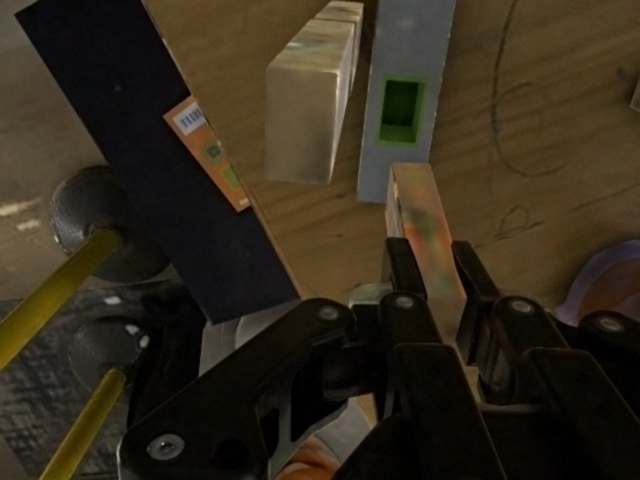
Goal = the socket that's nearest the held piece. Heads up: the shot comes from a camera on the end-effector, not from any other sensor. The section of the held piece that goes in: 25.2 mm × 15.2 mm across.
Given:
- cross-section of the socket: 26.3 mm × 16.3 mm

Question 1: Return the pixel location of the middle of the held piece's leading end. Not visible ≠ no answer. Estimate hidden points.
(406, 189)
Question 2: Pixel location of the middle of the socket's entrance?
(401, 112)
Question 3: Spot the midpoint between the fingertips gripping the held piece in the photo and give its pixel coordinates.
(422, 266)
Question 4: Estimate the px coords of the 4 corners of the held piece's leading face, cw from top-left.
(390, 161), (430, 162), (421, 216), (384, 214)
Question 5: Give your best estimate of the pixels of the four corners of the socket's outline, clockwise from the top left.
(386, 79), (425, 83), (415, 143), (378, 139)
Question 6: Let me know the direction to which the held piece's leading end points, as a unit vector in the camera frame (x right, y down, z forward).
[0.03, -0.61, 0.79]
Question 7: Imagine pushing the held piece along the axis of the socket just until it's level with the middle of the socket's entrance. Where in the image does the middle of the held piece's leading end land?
(402, 161)
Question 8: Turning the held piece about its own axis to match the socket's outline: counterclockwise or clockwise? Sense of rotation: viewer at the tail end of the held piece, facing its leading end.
Clockwise
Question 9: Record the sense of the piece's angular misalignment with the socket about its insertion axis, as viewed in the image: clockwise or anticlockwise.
anticlockwise
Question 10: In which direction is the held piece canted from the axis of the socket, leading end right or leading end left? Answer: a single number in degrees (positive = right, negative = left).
-1
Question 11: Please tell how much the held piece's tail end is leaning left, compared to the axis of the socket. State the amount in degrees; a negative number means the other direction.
-1
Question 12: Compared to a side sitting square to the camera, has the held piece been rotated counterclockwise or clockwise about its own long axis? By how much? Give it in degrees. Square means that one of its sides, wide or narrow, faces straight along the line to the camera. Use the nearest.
Clockwise, 15°
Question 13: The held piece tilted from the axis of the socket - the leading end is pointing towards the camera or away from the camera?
Towards
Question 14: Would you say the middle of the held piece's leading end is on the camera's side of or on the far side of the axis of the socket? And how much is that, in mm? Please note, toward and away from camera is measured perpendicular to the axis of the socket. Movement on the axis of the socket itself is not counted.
Far side, 22.4 mm
